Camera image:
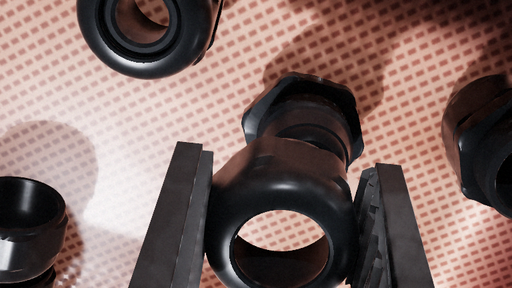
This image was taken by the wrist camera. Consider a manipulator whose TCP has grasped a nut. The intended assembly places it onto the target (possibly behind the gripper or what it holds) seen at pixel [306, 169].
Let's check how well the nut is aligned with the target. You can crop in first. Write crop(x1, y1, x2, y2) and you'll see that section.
crop(170, 30, 400, 260)
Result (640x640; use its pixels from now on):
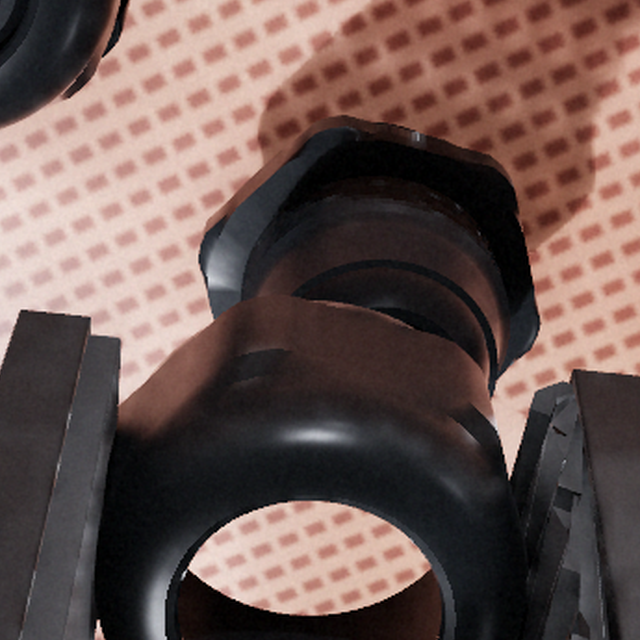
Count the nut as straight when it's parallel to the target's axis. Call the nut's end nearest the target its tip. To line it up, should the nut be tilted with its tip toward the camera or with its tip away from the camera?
Tilt it 2.1° with its tip toward the camera.
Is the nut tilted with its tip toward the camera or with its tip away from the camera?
It's tilted 2.1° with its tip away from the camera.
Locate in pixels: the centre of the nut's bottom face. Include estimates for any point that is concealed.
(308,472)
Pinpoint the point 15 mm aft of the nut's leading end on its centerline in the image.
(309,551)
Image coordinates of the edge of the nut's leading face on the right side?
(499,464)
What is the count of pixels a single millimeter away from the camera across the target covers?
8.0
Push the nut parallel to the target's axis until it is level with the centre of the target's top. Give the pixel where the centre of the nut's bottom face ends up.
(307,388)
